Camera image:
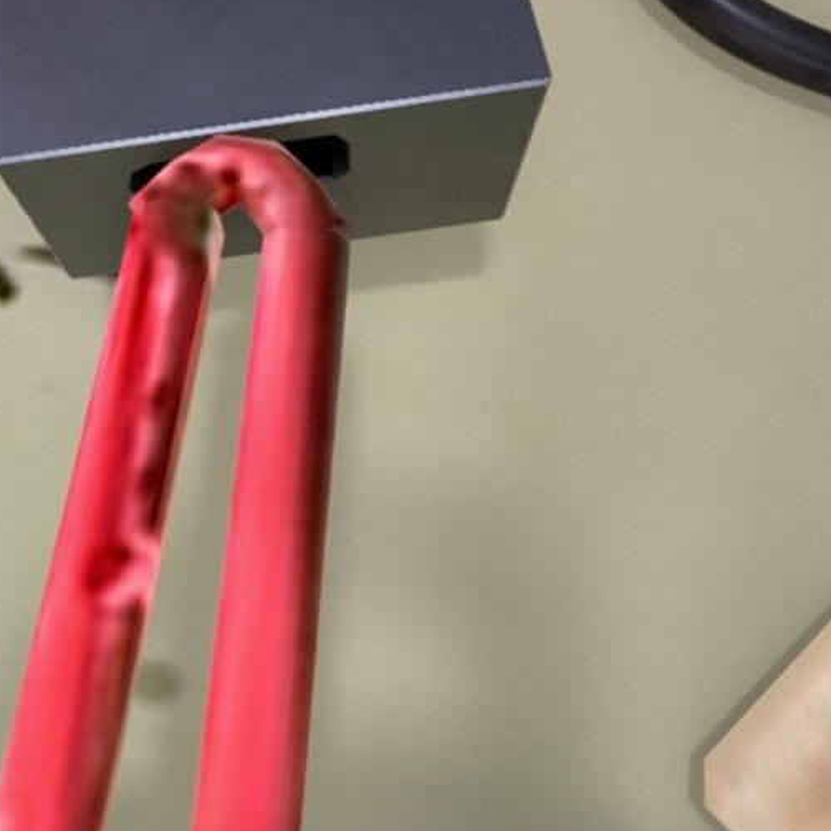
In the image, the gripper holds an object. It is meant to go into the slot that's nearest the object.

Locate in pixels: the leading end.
(248, 140)
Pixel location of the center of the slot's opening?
(238, 172)
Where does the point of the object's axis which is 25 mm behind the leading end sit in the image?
(208, 383)
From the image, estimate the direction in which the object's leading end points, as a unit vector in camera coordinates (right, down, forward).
[0.15, -0.92, 0.37]
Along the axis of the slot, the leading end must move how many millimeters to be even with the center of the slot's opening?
1 mm
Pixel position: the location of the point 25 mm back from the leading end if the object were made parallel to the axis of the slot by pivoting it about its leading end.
(280, 381)
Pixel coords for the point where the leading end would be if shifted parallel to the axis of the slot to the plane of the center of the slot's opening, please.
(247, 128)
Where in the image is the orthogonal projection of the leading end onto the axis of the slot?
(239, 183)
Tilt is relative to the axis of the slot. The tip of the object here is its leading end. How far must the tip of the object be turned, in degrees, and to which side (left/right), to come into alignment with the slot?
15 degrees, left
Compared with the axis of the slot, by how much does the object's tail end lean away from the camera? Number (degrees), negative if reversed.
2
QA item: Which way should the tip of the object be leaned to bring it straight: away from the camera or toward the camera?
The tip should be leaned 2° away from the camera.
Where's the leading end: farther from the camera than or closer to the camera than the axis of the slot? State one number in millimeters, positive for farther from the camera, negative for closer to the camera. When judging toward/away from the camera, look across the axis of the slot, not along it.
-9
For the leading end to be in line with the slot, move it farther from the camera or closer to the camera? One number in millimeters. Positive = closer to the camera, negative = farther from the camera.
-9
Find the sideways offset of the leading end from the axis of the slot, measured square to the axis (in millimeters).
9
